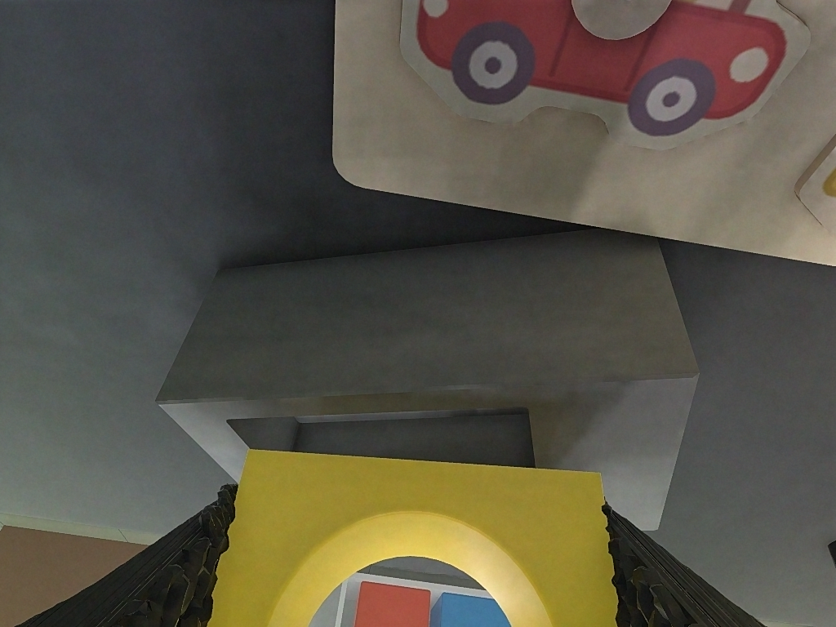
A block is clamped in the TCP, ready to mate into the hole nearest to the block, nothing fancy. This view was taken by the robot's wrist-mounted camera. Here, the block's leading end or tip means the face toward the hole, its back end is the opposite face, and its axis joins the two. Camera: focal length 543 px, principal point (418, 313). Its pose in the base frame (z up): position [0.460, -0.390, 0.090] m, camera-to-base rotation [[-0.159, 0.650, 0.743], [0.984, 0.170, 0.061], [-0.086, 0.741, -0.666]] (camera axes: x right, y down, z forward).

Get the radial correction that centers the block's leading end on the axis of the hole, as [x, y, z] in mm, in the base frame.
[6.5, -6.9, 0.0]
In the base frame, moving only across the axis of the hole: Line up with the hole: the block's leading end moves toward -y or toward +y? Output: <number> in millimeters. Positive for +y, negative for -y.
-7
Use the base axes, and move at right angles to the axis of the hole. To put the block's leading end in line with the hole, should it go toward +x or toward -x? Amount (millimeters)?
+x, 6 mm
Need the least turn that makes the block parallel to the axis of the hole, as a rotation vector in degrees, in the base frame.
[2, -5, 0]
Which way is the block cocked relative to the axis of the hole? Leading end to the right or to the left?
left
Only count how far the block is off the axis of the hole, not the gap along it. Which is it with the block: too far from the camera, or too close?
Too close to the camera, 6 mm.
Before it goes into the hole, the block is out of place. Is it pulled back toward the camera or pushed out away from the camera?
Pulled back
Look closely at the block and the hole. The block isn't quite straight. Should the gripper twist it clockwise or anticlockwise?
anticlockwise
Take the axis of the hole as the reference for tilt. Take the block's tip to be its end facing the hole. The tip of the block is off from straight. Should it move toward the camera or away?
away
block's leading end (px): (421, 488)
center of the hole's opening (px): (386, 451)
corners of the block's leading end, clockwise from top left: (246, 446), (602, 470), (562, 522), (279, 502)
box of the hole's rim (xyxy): [224, 406, 537, 485]
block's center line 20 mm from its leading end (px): (413, 611)
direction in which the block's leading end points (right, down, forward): [0.06, -0.80, 0.60]
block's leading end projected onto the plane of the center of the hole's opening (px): (425, 442)
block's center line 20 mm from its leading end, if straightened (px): (410, 608)
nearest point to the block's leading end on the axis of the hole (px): (380, 497)
